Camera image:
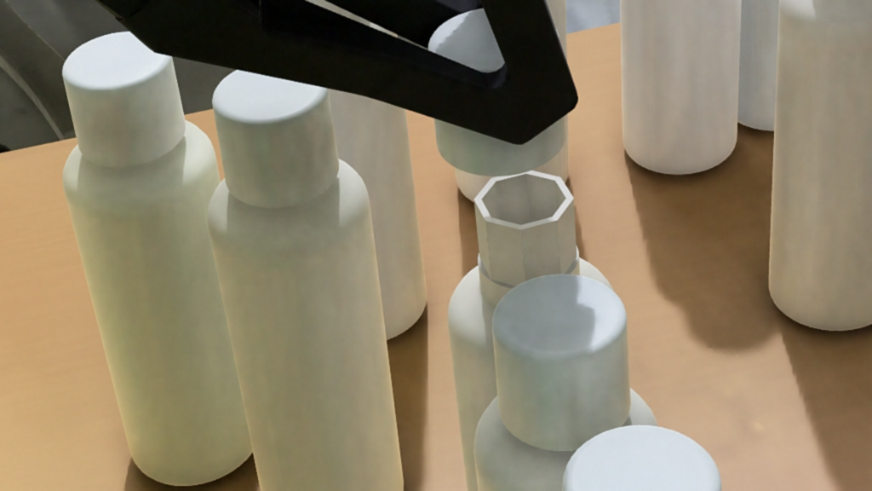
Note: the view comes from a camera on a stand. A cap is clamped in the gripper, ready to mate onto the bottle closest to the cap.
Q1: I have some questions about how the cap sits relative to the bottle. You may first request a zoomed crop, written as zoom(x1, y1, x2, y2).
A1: zoom(370, 0, 680, 310)
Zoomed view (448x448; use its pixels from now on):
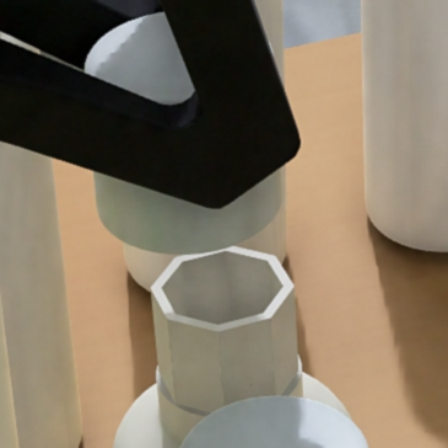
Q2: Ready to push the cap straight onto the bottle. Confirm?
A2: Not yet. Move the cap 3.5 mm right and 3.1 mm away from the camera. Then slide it straight on.
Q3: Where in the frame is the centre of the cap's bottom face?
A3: (189, 201)
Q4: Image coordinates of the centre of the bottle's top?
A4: (222, 287)
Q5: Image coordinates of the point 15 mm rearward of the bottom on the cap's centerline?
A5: (182, 107)
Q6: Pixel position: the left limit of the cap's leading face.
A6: (96, 208)
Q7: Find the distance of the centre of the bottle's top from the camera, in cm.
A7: 34.2 cm
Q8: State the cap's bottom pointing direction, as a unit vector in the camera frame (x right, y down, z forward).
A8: [0.09, 0.78, 0.62]
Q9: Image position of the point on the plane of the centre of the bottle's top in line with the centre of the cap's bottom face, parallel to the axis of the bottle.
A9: (198, 302)
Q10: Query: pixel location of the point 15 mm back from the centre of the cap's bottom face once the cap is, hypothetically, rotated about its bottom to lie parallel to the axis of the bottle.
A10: (181, 107)
